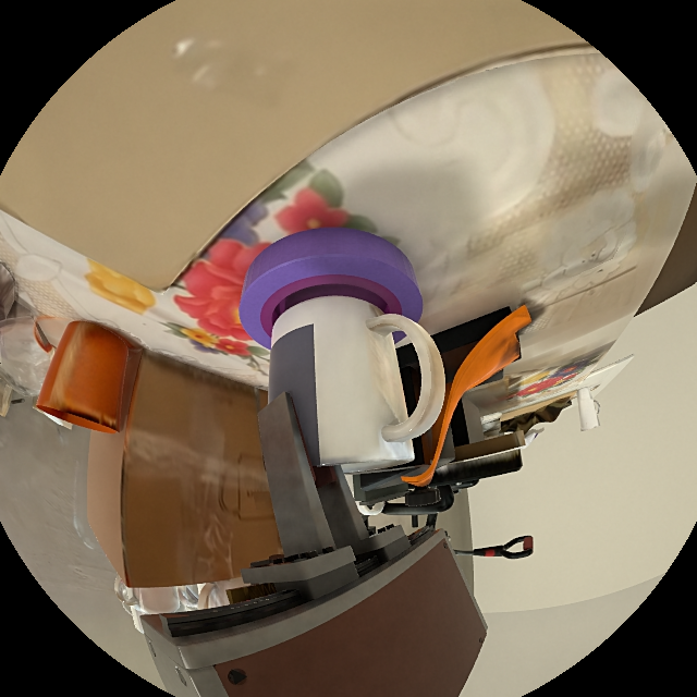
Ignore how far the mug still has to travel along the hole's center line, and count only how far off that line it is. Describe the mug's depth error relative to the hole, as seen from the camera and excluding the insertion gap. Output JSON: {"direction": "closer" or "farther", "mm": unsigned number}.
{"direction": "farther", "mm": 3.8}

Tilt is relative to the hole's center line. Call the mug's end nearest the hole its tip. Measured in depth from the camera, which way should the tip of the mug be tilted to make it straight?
Toward the camera

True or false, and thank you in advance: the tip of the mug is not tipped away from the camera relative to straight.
False

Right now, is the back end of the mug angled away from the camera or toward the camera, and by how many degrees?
Toward the camera, 2 degrees
